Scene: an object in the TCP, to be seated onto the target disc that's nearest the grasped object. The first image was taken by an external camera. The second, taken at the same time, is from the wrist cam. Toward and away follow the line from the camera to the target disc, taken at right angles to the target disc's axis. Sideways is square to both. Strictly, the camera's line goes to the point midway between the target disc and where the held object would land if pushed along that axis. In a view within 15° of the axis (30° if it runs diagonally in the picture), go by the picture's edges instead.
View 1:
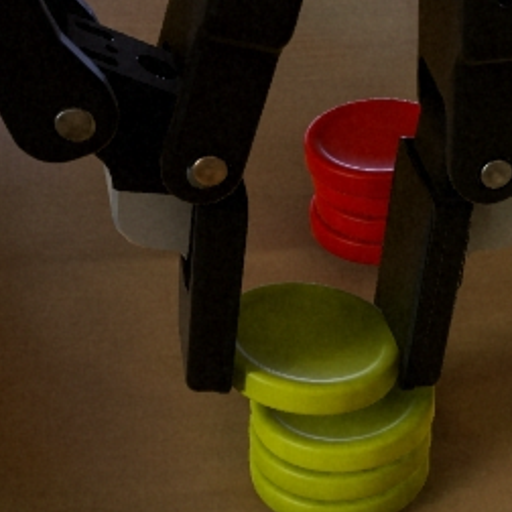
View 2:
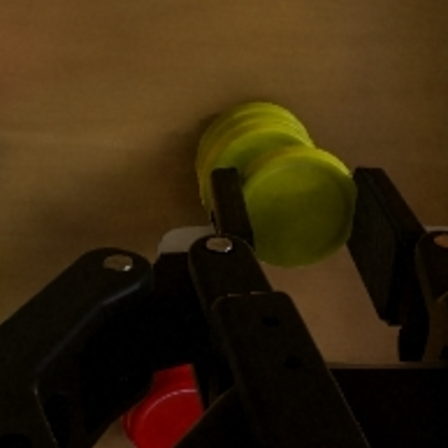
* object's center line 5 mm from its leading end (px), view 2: (295,212)
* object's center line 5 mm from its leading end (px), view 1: (309,335)
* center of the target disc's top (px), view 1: (342,388)
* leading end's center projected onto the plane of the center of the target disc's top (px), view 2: (285,193)
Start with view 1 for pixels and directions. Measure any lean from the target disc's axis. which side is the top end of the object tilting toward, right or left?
right
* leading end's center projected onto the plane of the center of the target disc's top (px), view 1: (308,386)
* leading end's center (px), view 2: (292,203)
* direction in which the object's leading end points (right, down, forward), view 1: [-0.18, 0.77, 0.61]
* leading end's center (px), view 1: (306,359)
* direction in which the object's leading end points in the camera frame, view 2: [-0.04, -0.48, 0.88]
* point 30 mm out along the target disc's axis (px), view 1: (332,244)
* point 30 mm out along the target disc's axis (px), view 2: (304,245)
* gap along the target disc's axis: 5.9 mm
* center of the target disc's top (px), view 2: (264,188)
